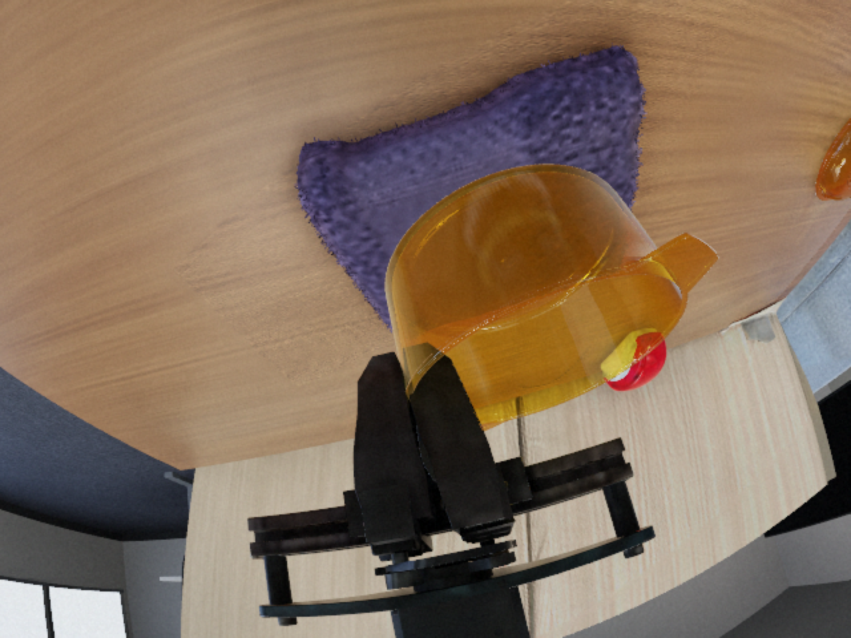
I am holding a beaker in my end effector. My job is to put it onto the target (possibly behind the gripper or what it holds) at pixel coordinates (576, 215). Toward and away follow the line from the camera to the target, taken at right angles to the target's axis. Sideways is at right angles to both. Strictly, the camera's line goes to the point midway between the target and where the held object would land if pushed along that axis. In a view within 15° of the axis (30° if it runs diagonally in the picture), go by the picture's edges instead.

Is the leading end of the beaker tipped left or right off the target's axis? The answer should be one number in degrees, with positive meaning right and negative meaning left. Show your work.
Leading end at [508, 260]
30 mm back along its center line: [543, 340]
If it were straight, that would be at [544, 339]
The difference has a component of 1.1 px left
At about 3.47 px/mm, that's 1.1 / 3.47 = 0.3 mm
Its back end leans asin(0.3 / 30) = 1° that way, so its leading end points right
=> 1

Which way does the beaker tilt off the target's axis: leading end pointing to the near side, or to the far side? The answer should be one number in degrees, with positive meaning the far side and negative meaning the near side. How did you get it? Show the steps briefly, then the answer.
If it were straight, the beaker would be seen about 55° from end-on
It's seen about 56° from end-on
Its back end leans 56 - 55 = 1° to the far side, so its leading end points to the near side
=> -1
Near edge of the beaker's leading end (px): [451, 188]
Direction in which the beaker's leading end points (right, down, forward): [-0.24, -0.83, 0.51]
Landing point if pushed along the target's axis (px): [500, 244]
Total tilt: 1°
